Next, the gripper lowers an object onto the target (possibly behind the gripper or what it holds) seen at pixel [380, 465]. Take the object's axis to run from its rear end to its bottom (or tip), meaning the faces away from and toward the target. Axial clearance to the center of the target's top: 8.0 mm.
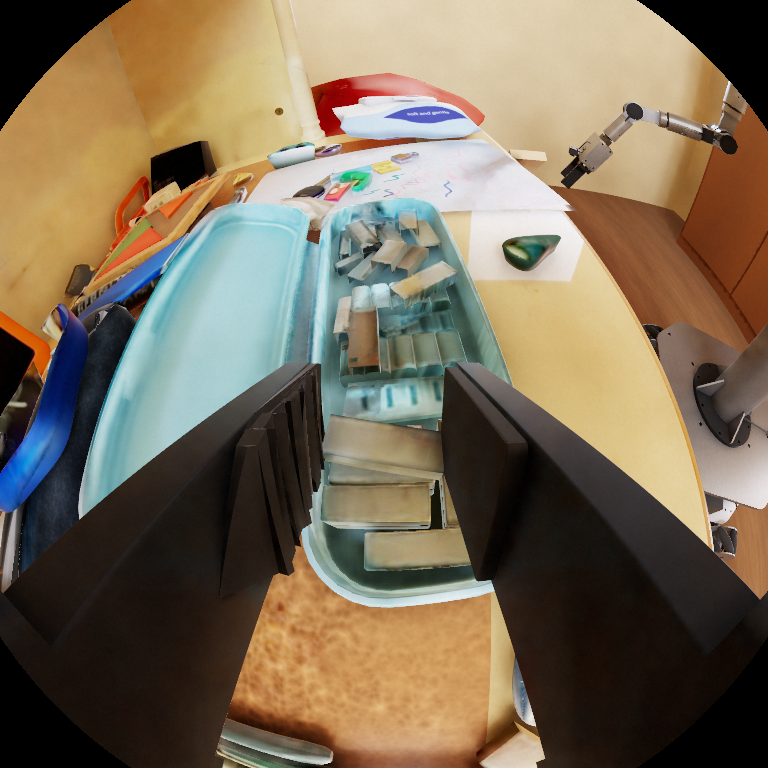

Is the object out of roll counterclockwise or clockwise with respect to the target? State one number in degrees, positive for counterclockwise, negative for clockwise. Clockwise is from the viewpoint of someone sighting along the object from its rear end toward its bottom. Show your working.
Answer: Across its bottom, its midline runs from x=328, y=441 to x=441, y=460
Matched to the target, that would run from x=327, y=450 to x=441, y=451
So it's rolled about 9° clockwise
So: -9
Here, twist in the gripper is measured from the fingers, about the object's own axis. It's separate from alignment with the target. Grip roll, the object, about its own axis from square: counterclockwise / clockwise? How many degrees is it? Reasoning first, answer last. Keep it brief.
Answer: Across its bottom, its midline runs from x=328, y=441 to x=441, y=460
Square in the fingers, that would run from x=327, y=450 to x=441, y=451
So it's rolled about 10° clockwise
So: 10° clockwise
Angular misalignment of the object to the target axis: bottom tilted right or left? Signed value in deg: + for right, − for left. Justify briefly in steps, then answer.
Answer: Bottom at x=384, y=451
10 mm back along its center line: x=384, y=437
If it were straight, that would be at x=379, y=438
The difference has a component of 4.7 px right
At about 3.89 px/mm, that's 4.7 / 3.89 = 1.2 mm
Its rear end leans asin(1.2 / 10) = 7° that way, so its bottom points left
So: -7
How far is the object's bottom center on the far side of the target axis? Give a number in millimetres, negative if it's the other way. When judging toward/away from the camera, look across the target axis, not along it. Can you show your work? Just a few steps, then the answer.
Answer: Bottom at x=384, y=451, target at x=380, y=465
Gap along the axis ≈ 8.0 mm
Pushed straight on, it lands at x=387, y=460
Its miss has a component of 2.7 px to the far side
Scale that way ≈ 3.05 px/mm
Offset = 2.7 / 3.05 = 0.9 mm
So: 0.9
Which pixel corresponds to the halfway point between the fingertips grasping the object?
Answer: x=382, y=415
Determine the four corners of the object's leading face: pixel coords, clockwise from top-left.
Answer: x=333, y=423, x=443, y=441, x=439, y=480, x=323, y=460
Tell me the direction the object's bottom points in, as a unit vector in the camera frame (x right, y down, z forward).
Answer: [0.00, 0.56, 0.83]
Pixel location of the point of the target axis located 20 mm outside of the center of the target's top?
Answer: x=370, y=442
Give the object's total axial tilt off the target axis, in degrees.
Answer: 7
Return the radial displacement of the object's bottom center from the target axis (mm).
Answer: 2.7
